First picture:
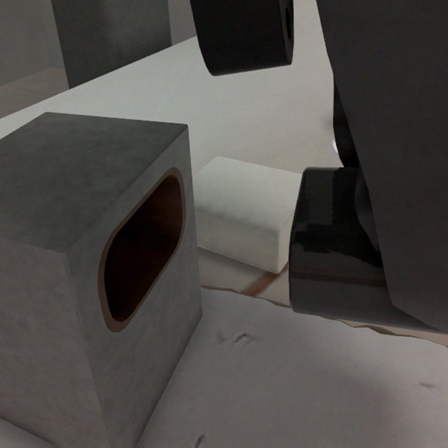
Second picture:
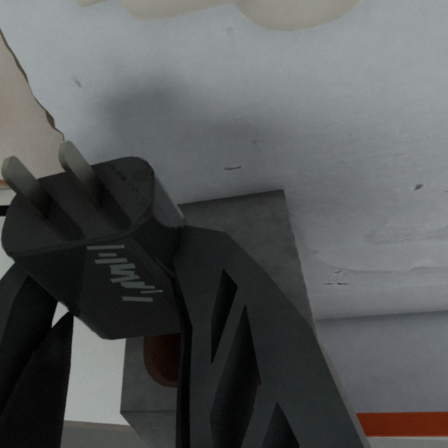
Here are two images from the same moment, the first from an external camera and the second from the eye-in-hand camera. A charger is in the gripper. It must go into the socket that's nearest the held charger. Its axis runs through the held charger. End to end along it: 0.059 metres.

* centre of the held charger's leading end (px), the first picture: (297, 233)
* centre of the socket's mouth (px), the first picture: (149, 243)
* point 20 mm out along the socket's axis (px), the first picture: (230, 261)
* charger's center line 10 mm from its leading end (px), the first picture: (348, 237)
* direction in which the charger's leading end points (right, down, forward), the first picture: [-0.91, -0.03, 0.41]
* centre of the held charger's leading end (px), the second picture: (152, 296)
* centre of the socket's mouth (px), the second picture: (214, 337)
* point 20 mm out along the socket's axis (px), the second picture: (197, 302)
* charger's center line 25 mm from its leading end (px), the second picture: (110, 247)
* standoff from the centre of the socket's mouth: 32.4 mm
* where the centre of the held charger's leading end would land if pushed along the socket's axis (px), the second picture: (185, 354)
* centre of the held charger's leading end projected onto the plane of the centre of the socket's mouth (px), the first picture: (163, 208)

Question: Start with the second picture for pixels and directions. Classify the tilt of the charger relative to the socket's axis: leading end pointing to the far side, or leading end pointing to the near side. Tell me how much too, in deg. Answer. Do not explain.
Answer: 1 deg to the far side

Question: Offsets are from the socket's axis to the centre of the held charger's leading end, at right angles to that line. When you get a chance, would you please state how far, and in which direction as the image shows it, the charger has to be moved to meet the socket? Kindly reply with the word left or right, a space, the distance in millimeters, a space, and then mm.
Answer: right 9.8 mm

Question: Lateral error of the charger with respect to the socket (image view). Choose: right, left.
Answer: Left

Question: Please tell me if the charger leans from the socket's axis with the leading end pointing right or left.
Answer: right

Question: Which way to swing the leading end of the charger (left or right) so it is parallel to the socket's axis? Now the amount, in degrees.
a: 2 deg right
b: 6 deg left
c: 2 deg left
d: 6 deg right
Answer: b

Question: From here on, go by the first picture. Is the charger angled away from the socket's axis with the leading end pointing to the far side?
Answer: no

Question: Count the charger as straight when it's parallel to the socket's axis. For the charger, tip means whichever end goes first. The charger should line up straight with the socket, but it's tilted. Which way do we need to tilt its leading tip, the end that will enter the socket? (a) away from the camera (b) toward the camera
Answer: a
